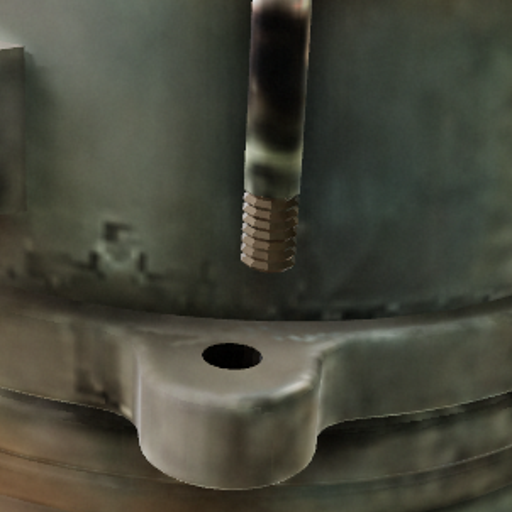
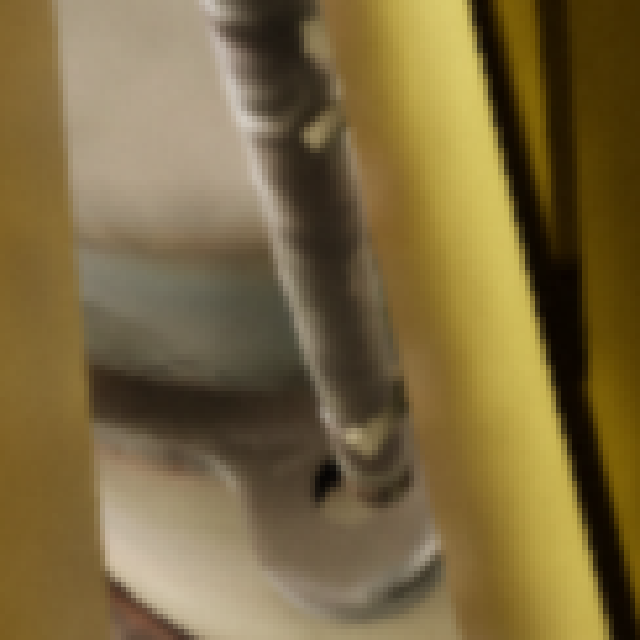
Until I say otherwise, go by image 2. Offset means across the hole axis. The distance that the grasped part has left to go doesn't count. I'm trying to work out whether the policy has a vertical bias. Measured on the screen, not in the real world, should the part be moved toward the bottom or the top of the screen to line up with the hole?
Top
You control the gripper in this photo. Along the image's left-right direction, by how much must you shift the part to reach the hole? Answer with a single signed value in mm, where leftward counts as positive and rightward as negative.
+3.1 mm
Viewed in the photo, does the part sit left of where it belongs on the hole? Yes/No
No
